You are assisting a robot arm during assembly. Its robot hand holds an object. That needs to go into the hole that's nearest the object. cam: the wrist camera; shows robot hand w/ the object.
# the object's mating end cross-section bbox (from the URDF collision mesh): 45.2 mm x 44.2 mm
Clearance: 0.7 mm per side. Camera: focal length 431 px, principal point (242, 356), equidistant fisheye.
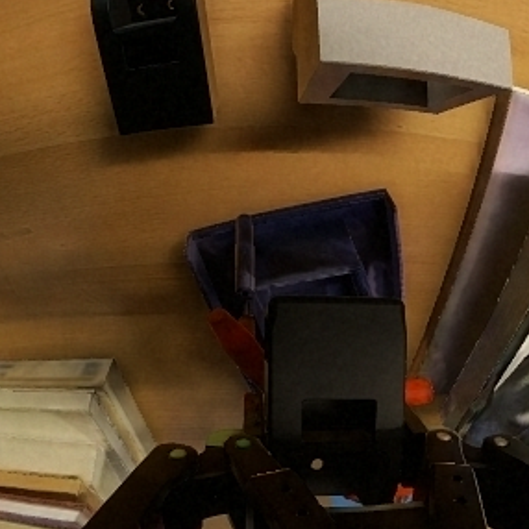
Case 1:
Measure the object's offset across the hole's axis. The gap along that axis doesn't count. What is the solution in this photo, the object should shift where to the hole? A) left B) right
B
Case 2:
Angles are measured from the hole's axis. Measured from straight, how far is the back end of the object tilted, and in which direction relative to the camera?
19°, toward the camera
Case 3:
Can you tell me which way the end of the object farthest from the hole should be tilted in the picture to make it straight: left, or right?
Left
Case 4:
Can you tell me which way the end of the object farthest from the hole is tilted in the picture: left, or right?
Right
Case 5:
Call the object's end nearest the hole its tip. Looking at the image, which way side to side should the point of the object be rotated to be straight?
Right
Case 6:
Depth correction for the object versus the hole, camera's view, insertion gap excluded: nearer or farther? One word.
farther
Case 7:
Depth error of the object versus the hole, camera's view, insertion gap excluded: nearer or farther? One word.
nearer
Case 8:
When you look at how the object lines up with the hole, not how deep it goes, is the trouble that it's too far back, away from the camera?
No
